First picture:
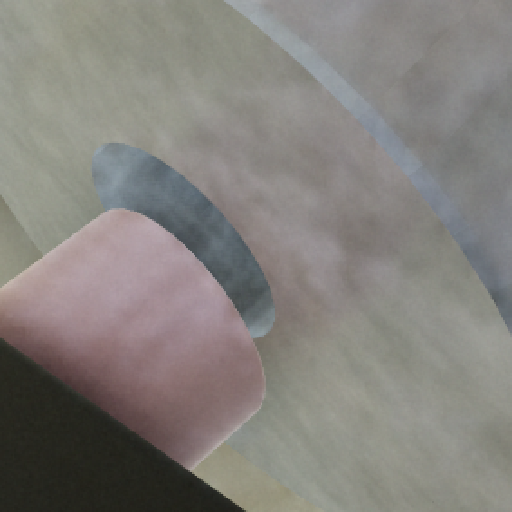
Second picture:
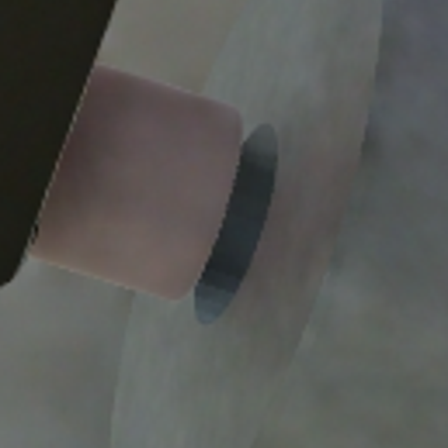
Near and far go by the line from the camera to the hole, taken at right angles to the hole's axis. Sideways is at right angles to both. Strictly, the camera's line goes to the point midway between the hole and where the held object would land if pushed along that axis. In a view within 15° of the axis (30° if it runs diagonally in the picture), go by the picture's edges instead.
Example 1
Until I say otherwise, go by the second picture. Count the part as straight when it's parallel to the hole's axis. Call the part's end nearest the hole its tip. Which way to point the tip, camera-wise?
Away from the camera.

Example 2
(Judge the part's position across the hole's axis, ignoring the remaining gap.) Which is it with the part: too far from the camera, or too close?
Too close to the camera, 2.6 mm.

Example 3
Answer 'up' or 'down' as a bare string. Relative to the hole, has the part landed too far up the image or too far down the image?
up

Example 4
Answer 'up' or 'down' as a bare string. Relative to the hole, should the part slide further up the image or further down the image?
down

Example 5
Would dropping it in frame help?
Yes
